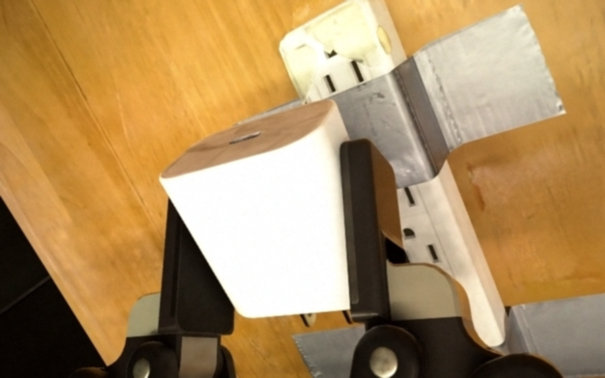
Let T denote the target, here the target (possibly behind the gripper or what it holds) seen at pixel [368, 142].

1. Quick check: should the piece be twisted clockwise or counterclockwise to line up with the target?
counterclockwise
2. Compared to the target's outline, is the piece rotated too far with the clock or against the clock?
with
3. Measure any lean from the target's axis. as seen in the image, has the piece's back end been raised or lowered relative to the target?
it's been lowered.
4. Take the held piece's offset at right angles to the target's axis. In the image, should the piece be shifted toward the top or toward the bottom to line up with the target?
Toward the bottom
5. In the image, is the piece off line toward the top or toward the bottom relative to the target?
Toward the top
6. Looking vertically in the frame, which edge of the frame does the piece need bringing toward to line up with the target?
The bottom edge
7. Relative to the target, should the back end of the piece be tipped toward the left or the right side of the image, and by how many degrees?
Toward the left side, 7 degrees
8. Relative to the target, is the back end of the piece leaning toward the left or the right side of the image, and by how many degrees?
Toward the right side, 7 degrees
